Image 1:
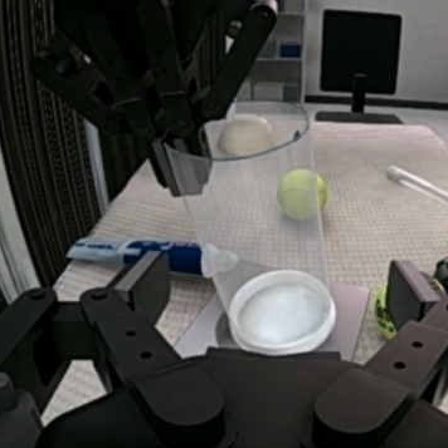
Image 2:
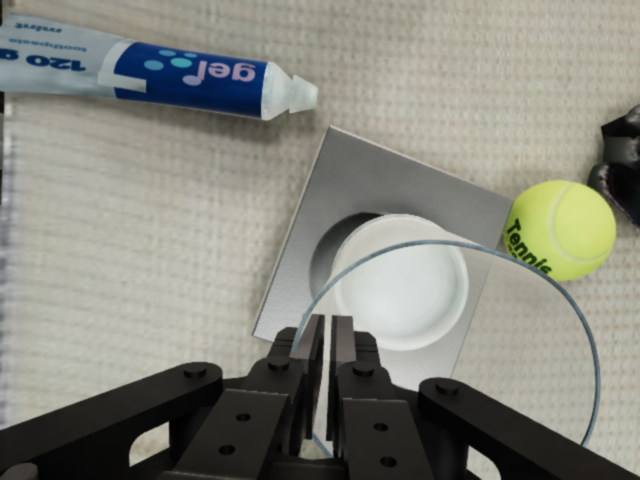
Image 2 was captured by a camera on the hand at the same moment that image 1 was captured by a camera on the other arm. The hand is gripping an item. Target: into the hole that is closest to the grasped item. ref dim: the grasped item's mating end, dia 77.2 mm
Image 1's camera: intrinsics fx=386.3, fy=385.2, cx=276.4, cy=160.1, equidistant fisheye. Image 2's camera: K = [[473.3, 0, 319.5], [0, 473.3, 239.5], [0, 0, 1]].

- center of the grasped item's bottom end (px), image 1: [282, 317]
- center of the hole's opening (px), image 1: [267, 329]
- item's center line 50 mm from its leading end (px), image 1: [271, 270]
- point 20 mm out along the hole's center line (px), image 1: [267, 311]
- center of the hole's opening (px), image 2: [374, 276]
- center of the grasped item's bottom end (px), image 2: [398, 281]
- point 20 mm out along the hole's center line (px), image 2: [381, 279]
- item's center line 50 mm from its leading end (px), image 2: [408, 302]
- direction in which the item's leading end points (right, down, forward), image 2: [0.07, -0.11, 0.99]
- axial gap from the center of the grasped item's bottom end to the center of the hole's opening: 16.0 mm
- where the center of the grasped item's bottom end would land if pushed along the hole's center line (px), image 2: [391, 278]
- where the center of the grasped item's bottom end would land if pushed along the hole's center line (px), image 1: [281, 331]

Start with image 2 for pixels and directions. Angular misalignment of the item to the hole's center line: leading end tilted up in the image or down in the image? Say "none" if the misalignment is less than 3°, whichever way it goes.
up

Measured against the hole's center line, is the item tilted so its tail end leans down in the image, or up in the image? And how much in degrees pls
down, 6°

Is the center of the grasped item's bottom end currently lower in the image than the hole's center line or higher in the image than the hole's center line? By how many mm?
lower, 1.4 mm

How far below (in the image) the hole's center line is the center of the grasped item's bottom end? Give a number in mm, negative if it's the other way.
1.4
